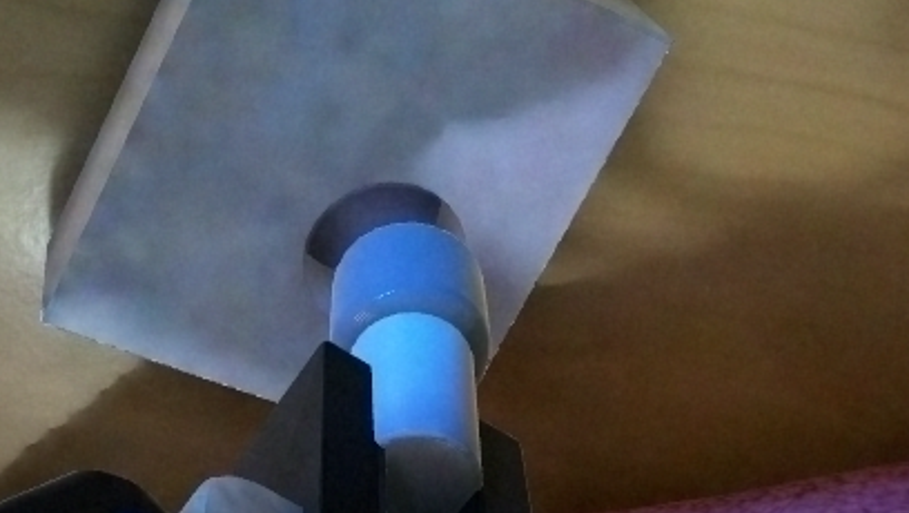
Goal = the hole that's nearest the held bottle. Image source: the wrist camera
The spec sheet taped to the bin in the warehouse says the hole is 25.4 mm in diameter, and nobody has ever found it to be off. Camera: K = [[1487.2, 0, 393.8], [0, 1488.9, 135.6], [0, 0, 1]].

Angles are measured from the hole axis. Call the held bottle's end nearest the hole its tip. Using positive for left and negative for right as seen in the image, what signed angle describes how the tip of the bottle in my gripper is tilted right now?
-9.6°
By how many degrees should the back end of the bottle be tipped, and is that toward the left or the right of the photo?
9.6°, toward the right.
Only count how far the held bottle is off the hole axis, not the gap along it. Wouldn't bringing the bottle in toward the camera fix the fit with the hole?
No
